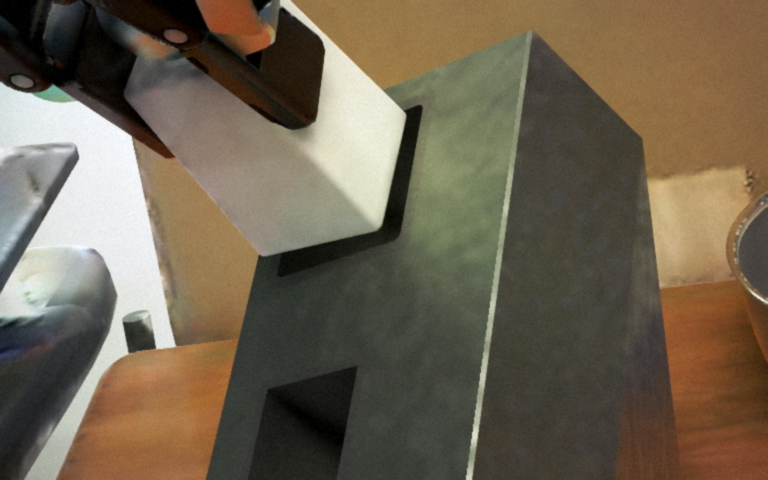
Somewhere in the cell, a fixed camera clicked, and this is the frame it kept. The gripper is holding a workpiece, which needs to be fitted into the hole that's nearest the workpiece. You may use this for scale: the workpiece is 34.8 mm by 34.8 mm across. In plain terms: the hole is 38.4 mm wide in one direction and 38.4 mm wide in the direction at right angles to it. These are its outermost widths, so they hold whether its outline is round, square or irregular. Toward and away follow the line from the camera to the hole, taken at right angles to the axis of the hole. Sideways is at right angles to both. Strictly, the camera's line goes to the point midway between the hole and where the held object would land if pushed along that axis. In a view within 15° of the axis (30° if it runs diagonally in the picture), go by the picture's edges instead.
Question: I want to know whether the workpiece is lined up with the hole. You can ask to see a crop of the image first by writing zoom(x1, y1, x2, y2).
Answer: zoom(210, 40, 510, 340)
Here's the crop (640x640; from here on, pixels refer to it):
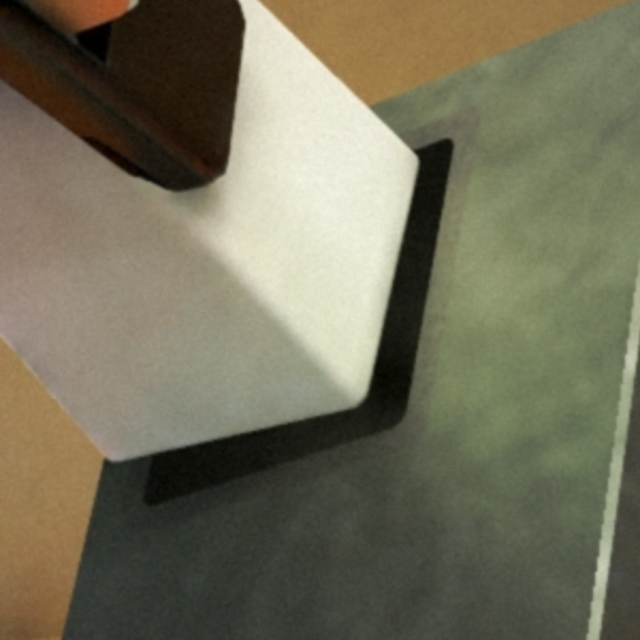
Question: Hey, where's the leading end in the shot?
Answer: (266, 312)
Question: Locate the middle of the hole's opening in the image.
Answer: (297, 322)
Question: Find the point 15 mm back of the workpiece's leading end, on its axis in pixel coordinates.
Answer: (189, 230)
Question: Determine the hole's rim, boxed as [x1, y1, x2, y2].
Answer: [140, 134, 456, 509]
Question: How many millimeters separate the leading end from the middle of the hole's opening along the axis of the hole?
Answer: 3.2 mm
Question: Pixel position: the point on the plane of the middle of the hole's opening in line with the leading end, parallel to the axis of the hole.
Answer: (285, 326)
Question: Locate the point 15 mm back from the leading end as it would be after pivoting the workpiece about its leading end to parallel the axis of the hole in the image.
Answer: (175, 240)
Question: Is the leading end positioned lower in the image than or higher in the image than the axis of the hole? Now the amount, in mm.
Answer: Lower, 1.2 mm
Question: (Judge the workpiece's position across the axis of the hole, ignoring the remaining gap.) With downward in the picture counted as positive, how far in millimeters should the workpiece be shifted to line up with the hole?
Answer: -1.2 mm
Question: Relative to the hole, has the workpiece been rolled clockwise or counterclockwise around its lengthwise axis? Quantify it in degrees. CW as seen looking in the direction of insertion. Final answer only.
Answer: 0 degrees
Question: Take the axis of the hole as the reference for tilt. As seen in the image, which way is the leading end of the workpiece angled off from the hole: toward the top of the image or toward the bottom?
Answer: bottom
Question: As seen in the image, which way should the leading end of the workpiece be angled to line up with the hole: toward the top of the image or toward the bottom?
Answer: top
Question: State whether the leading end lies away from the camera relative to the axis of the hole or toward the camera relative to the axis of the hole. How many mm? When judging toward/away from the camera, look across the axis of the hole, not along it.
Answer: Away, 1.3 mm
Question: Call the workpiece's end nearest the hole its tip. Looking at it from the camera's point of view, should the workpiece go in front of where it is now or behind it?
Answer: front
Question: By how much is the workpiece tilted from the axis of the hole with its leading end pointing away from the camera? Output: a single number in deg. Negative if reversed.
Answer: +3
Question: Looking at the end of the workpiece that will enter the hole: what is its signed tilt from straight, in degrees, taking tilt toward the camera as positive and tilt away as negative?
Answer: -3°
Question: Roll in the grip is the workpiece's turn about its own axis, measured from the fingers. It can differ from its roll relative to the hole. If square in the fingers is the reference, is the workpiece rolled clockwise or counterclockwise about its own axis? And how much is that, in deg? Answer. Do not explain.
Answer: Counterclockwise, 3 degrees
